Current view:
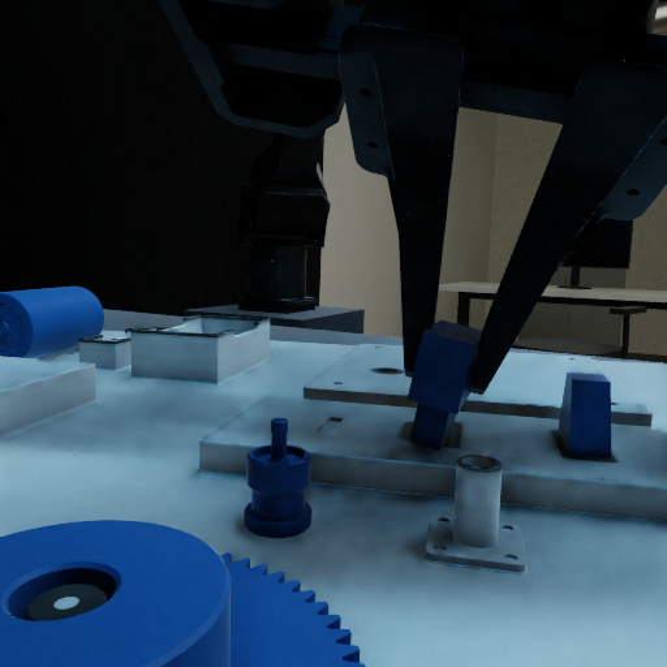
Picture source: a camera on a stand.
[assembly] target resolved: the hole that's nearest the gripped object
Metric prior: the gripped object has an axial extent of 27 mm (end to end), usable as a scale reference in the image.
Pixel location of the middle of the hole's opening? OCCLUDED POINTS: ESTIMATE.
(431, 432)

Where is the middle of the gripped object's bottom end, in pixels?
(430, 435)

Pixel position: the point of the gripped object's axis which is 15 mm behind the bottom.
(444, 378)

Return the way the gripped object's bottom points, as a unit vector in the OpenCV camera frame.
[-0.19, 0.96, 0.22]

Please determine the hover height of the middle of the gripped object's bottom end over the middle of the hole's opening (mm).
2.0

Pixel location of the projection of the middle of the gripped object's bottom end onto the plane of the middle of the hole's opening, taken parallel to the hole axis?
(430, 443)

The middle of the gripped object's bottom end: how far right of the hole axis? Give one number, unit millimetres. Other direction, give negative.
-0.1

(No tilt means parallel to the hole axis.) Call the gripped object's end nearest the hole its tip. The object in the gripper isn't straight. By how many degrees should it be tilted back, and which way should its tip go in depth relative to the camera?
4°, tip toward the camera

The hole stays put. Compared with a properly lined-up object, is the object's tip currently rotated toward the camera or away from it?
The tip is rotated 4° away from the camera.

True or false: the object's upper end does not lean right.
false

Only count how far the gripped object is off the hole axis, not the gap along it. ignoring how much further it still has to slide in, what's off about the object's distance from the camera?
it's too close
